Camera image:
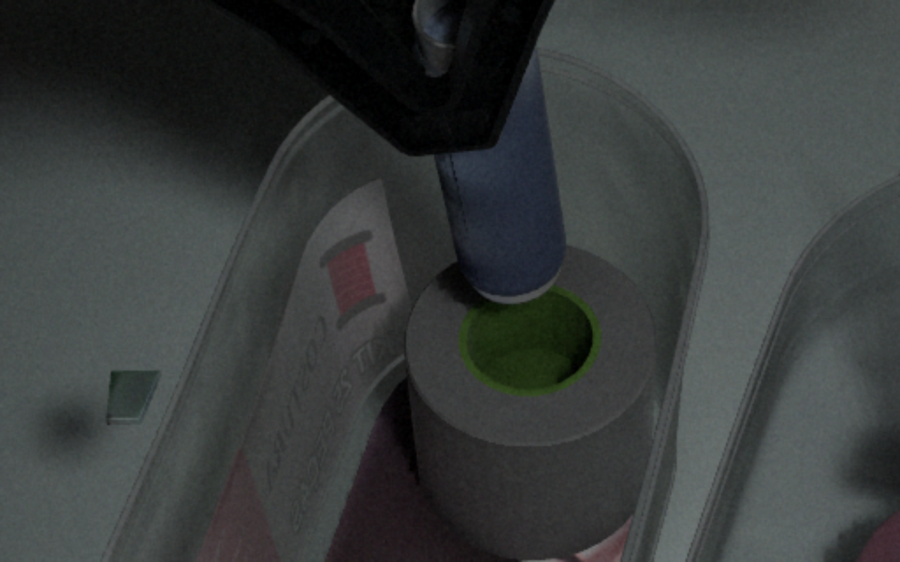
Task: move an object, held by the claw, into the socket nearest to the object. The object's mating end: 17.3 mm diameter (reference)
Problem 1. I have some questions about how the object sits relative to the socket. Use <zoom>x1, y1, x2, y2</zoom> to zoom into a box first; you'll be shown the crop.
<zoom>280, 30, 710, 460</zoom>
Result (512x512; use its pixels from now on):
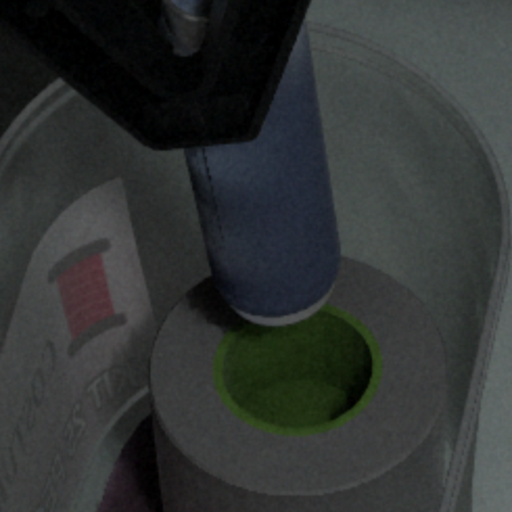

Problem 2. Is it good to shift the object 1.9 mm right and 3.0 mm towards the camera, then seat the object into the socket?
No. Swing the object's upper end 3 degrees right and 2 degrees away from the camera, pivoting on its bottom. Then make that move, and push it straight in.
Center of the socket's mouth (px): [297, 366]
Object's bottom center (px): [279, 283]
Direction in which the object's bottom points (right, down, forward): [0.11, 0.57, 0.82]
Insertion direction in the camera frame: [0.05, 0.60, 0.80]
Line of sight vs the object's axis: 35 degrees

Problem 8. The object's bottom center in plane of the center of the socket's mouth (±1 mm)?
No
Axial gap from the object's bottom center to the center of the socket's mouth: 14.8 mm
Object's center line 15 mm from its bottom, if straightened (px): [276, 211]
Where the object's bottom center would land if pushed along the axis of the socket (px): [282, 349]
